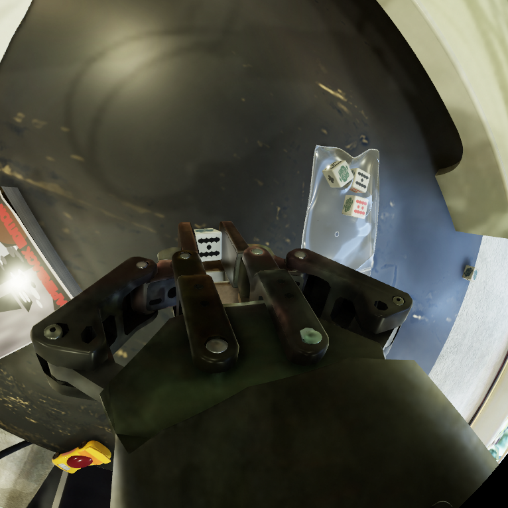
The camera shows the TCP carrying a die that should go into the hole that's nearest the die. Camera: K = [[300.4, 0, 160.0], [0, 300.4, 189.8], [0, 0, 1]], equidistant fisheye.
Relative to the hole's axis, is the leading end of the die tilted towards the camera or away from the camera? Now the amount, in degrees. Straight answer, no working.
0°
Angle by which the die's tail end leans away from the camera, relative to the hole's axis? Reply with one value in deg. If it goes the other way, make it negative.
0
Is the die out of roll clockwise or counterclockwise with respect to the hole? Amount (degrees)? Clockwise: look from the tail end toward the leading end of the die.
9° counterclockwise
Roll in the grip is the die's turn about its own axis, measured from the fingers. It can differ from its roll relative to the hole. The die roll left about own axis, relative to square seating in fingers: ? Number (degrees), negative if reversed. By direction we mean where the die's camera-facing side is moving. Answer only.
-8
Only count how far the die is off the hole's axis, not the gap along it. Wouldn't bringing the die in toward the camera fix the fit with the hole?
Yes
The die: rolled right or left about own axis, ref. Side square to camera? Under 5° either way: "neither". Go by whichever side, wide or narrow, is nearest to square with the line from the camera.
right
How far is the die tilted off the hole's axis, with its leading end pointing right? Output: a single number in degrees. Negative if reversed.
0
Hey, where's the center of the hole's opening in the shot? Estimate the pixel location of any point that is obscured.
(212, 276)
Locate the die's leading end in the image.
(204, 258)
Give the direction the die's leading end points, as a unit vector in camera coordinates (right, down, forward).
[0.03, 1.00, 0.01]
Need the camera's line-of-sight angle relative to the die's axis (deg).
76
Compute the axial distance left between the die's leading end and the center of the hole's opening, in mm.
10
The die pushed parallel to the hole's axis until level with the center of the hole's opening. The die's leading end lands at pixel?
(204, 275)
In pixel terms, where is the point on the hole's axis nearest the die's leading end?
(212, 259)
